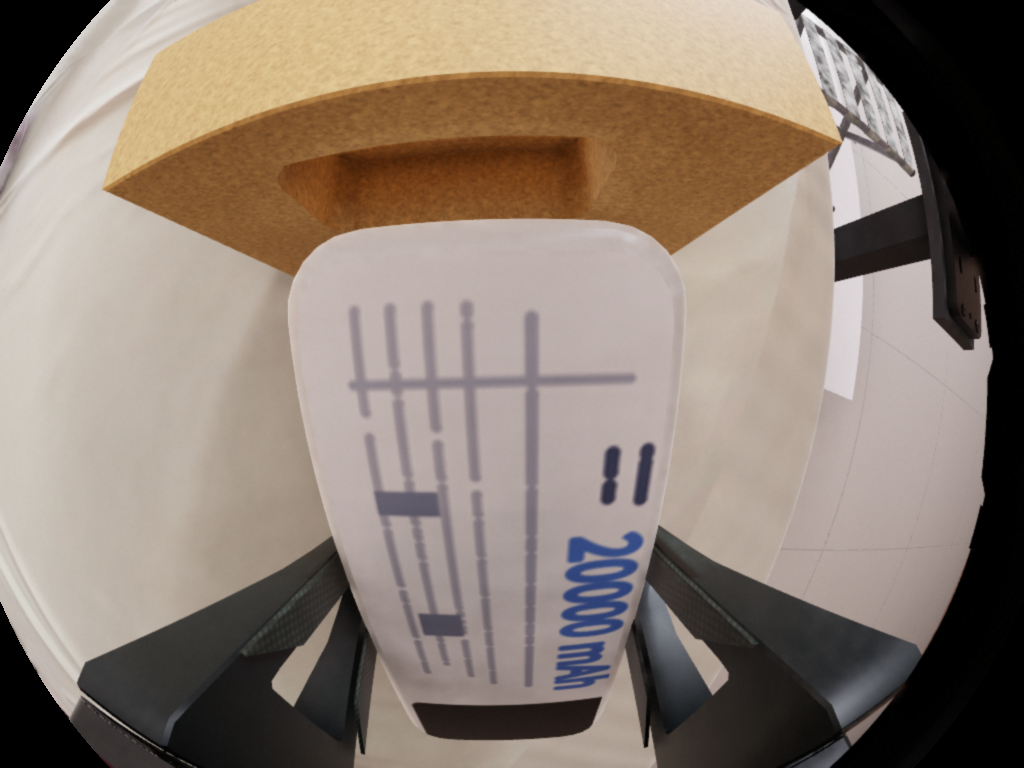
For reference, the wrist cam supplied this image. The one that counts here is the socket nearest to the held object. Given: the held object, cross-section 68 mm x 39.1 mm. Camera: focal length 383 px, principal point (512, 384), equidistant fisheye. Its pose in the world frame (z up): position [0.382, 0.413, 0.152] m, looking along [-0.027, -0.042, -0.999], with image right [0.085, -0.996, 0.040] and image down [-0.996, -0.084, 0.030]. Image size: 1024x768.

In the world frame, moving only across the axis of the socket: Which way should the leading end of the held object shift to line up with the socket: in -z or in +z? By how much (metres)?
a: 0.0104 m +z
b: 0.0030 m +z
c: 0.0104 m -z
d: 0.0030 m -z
c

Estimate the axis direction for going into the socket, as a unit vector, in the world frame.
[0.99, 0.12, 0.00]

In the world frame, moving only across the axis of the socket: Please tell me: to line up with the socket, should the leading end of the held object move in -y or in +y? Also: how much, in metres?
+y, 0.0083 m

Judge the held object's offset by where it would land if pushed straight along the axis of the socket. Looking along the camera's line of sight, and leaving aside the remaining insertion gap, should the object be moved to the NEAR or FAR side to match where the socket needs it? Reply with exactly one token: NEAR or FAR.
FAR

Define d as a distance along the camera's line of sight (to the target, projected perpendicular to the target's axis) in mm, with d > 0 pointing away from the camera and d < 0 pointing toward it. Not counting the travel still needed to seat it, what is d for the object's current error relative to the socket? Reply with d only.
-11.0

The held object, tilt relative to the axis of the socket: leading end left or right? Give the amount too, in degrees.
Left, 0.7 degrees

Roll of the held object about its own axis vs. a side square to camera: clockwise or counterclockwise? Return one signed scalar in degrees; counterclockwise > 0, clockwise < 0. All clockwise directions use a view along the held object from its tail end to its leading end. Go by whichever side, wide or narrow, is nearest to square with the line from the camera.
2.0

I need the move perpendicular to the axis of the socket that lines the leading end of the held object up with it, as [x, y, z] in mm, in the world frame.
[-1.0, 8.3, -10.4]

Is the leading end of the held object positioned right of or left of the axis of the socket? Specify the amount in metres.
Right, 0.0076 m

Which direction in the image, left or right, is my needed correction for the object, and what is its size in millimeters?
Left, 7.6 mm

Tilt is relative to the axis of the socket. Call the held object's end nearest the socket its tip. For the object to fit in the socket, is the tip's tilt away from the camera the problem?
No

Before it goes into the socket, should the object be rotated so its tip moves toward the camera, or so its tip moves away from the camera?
It should be rotated so its tip moves away from the camera.

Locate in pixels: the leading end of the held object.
(484, 227)

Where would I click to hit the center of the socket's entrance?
(446, 189)

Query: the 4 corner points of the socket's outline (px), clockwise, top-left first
(261, 171), (628, 141), (583, 221), (337, 235)

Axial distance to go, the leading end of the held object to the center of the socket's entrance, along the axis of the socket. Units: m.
0.0140 m

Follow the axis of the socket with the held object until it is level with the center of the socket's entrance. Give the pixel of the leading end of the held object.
(483, 164)
